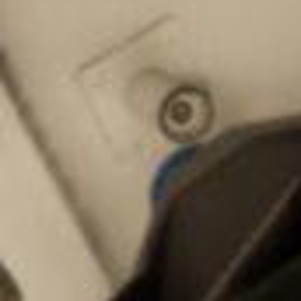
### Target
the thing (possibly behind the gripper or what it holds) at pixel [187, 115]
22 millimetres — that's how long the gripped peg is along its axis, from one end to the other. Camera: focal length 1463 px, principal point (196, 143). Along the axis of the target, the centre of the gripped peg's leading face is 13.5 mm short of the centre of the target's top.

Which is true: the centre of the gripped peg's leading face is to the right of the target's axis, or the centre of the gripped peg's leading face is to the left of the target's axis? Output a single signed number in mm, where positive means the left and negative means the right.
3.9

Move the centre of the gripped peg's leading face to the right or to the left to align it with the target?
right

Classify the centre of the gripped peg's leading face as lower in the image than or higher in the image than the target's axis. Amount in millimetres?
7.5 mm lower

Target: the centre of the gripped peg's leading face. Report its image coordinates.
(199, 194)

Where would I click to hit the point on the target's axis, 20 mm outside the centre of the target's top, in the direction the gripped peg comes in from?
(245, 149)

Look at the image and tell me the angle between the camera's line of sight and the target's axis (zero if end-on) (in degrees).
27

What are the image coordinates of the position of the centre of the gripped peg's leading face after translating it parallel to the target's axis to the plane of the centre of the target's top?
(162, 168)

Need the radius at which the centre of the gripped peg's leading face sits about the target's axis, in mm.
8.4
